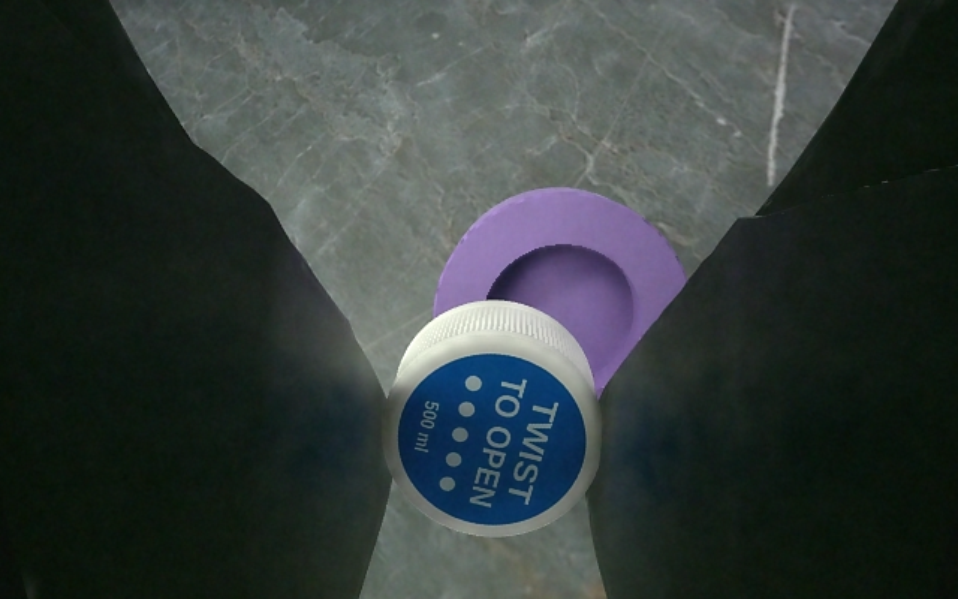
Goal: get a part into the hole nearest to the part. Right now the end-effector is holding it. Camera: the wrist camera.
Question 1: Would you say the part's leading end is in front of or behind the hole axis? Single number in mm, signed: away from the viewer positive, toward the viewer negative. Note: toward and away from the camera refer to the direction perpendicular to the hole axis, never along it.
1

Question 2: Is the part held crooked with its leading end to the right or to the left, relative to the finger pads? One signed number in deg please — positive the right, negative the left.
0

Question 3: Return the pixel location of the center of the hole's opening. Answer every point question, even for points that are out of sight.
(561, 323)

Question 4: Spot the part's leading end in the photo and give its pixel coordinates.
(494, 395)

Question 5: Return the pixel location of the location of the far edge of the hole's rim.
(568, 397)

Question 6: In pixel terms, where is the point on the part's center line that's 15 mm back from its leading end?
(491, 440)

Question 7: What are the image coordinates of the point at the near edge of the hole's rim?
(554, 244)

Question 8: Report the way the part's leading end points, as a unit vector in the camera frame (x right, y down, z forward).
[0.05, -0.25, 0.97]

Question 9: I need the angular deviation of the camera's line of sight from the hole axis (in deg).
16°

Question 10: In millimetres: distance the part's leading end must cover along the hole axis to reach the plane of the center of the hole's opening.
34 mm

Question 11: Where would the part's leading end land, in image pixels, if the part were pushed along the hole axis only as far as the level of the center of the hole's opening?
(499, 334)
